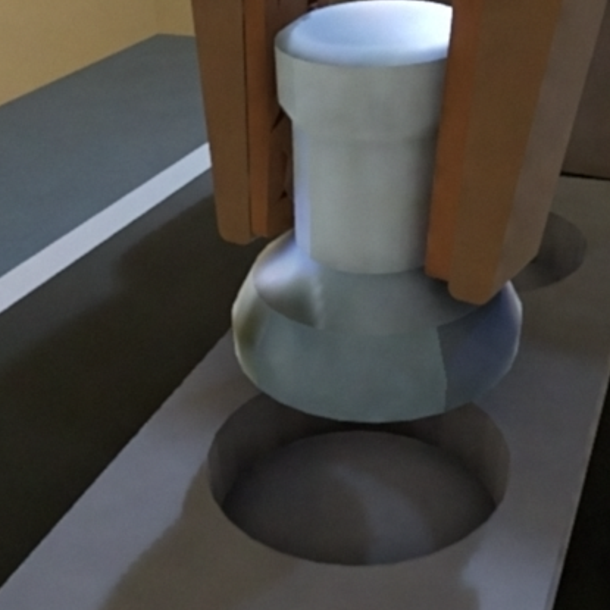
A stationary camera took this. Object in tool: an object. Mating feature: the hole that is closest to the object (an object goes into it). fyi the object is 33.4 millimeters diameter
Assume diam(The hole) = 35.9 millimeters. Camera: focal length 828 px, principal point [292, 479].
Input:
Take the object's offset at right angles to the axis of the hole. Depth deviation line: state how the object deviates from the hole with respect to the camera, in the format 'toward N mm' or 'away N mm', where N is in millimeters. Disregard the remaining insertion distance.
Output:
away 10 mm
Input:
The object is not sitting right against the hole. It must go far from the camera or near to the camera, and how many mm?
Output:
Near to the camera, by 10 mm.
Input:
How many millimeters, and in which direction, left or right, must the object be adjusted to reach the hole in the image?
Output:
2 mm, left
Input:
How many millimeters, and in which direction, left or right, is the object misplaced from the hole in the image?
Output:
2 mm, right
